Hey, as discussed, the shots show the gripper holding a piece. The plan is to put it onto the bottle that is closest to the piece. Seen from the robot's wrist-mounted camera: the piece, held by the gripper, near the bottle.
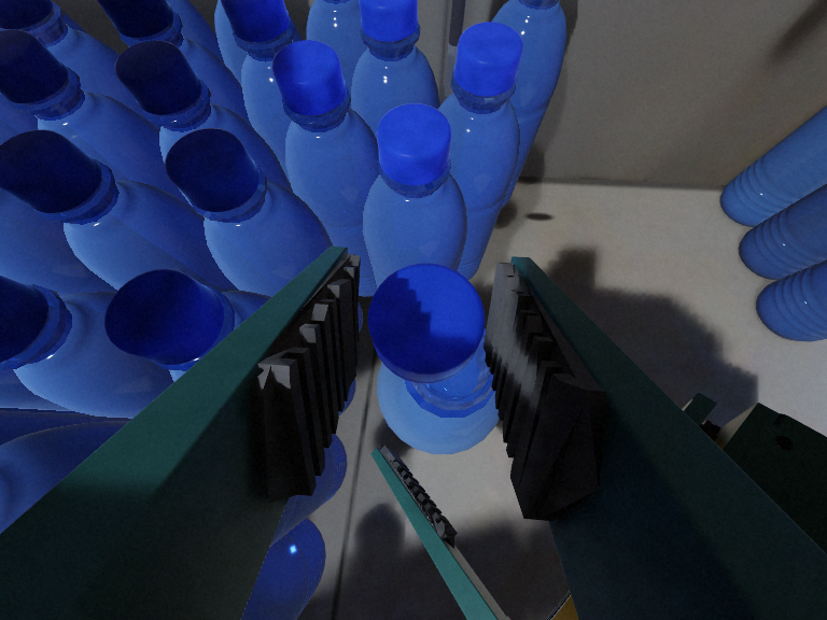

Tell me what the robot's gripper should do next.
Move the piece 8.6 mm to the right and 6.8 mm toward the bottom of the picture. Then slide it straight on.
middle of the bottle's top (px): (456, 357)
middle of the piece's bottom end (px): (425, 330)
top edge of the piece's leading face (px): (424, 282)
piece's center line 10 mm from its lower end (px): (426, 318)
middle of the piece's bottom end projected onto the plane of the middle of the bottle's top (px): (425, 333)
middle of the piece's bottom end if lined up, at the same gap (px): (457, 354)
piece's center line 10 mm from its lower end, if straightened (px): (426, 318)
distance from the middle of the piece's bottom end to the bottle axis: 10.9 mm
